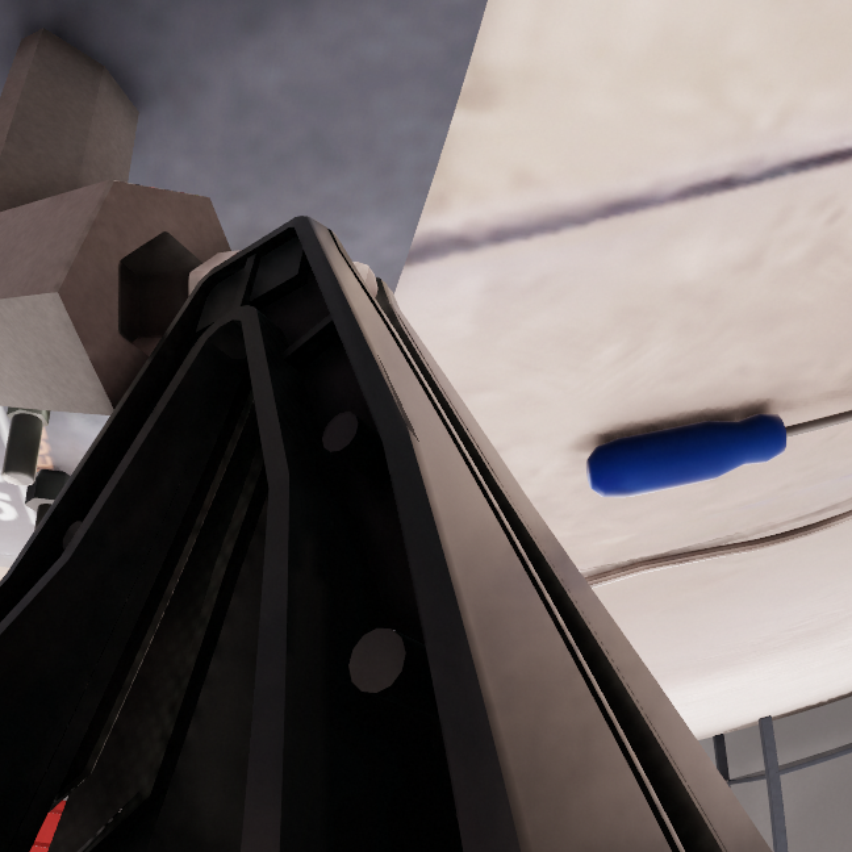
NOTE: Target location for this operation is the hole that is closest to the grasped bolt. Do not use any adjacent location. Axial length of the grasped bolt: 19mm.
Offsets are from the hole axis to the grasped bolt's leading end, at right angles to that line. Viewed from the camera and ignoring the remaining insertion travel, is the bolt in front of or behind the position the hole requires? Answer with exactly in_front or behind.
behind
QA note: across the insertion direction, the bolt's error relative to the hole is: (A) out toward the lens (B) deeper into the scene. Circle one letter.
B
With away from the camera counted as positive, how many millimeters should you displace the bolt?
-6.6 mm
